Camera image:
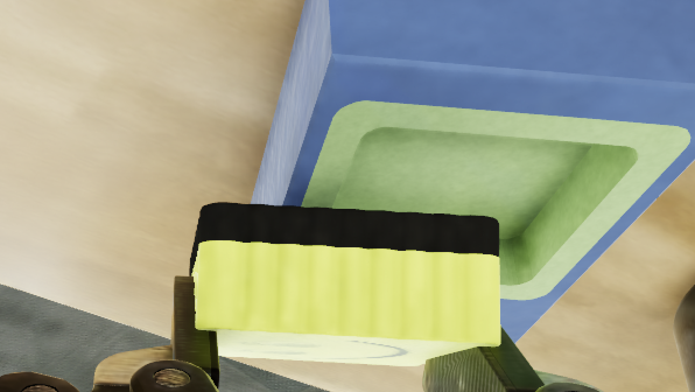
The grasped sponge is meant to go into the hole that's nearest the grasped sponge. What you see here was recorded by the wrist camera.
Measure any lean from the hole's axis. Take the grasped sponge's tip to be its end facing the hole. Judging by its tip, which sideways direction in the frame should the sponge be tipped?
Left
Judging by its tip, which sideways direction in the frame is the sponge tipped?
Right
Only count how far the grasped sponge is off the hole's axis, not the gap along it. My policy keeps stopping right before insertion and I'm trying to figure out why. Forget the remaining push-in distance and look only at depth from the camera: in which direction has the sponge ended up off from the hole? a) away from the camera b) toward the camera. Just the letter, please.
b
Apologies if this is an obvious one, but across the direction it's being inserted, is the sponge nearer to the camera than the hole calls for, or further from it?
nearer
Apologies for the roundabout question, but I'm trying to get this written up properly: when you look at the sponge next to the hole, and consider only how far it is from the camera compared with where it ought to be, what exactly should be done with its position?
Move it farther from the camera
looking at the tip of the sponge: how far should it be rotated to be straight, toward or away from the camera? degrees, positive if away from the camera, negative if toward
+19°
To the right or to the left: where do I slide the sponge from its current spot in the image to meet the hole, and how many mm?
To the right, 25.7 mm
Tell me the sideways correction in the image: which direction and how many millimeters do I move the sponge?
Right, 25.7 mm
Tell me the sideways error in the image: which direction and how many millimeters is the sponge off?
Left, 25.7 mm
